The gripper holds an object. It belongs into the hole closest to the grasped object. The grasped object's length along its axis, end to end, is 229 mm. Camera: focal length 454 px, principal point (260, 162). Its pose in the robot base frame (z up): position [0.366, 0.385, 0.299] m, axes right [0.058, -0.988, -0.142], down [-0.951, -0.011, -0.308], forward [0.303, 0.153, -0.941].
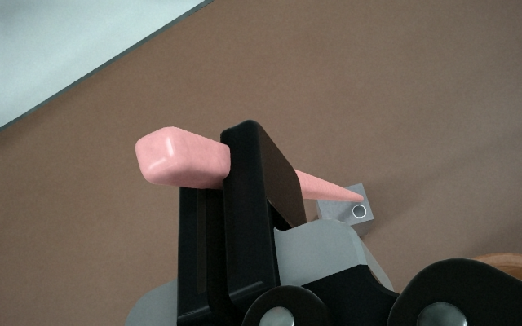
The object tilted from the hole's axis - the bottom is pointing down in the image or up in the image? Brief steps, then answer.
Bottom at (360, 198)
50 mm back along its center line: (348, 195)
If it were straight, that would be at (367, 175)
The difference has a component of 18.6 px down in the image
At about 1.9 px/mm, that's 18.6 / 1.9 = 9.8 mm
Its top leans asin(9.8 / 50) = 11° that way, so its bottom points up in the image
Final answer: Up
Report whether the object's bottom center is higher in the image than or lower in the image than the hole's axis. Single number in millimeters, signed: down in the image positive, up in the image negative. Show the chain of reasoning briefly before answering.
Bottom at (360, 198), hole at (359, 211)
Gap along the axis ≈ 3.0 mm
Pushed straight in, it lands at (360, 199)
Its miss has a component of 11.5 px up in the image
Scale that way ≈ 1.59 px/mm
Offset = 11.5 / 1.59 = 7.2 mm
Final answer: -7.2
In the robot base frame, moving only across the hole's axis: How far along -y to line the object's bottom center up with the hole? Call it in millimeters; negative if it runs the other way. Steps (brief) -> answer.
Move right ≈ -1.1 mm, along [0.06, -1.00, 0.00]
Move down in the image ≈ 7.2 mm, along [-1.00, -0.06, 0.00]
y: -1.1 × -1.0 + 7.2 × -0.06 = 0.7 mm
Final answer: -0.7
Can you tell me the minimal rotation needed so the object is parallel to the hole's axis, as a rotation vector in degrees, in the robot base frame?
[11, 12, 0]
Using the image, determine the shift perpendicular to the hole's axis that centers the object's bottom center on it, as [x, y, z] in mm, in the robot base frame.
[-7.3, 0.7, 0.0]
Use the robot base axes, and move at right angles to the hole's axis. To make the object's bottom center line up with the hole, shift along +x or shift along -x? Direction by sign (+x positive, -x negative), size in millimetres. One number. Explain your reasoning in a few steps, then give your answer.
Move right ≈ -1.1 mm, along [0.06, -1.00, 0.00]
Move down in the image ≈ 7.2 mm, along [-1.00, -0.06, 0.00]
x: -1.1 × 0.06 + 7.2 × -1.0 = -7.3 mm
Final answer: -7.3
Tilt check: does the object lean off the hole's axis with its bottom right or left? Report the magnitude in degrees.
11 deg right
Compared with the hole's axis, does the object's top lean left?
Yes
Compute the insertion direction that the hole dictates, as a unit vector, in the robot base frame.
[0.00, 0.00, -1.00]
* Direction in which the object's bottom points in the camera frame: [0.33, 0.10, 0.94]
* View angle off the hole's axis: 13 deg
